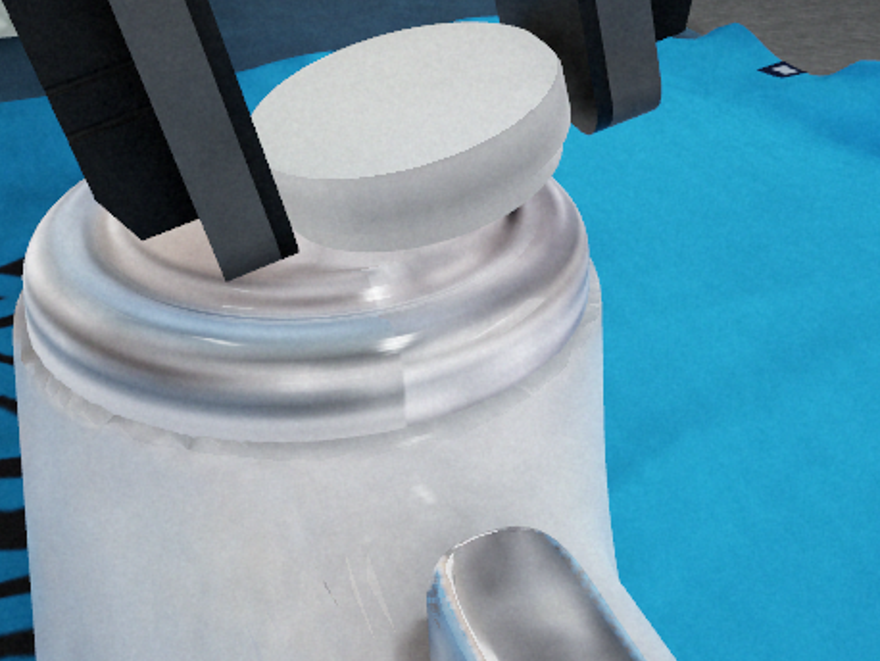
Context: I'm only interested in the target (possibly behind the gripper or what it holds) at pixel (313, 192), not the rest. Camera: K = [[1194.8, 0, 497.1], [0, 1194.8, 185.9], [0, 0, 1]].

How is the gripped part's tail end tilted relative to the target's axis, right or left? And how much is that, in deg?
Left, 14.0 degrees
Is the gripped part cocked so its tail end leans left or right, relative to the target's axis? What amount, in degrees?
Left, 14.0 degrees
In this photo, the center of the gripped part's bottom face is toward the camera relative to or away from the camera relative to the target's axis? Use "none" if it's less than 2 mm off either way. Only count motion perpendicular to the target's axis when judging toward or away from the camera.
Toward
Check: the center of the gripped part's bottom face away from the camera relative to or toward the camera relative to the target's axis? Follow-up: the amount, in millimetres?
Toward, 5 mm
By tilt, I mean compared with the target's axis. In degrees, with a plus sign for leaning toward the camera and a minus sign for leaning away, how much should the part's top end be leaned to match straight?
-4.4°
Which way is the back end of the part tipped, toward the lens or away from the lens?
Toward the lens
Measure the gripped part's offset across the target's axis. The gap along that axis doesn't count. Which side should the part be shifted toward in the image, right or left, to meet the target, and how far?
Left, 11 mm
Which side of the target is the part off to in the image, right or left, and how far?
Right, 11 mm
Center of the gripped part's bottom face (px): (422, 168)
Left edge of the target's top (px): (107, 198)
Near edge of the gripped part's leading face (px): (433, 244)
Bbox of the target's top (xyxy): [107, 118, 512, 294]
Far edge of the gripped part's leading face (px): (413, 106)
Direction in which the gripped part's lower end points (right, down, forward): [0.21, 0.84, 0.50]
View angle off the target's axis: 64.6 degrees
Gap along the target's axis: 5 mm
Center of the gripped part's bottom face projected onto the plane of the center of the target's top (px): (422, 211)
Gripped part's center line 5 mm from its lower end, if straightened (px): (422, 119)
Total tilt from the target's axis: 14.7 degrees
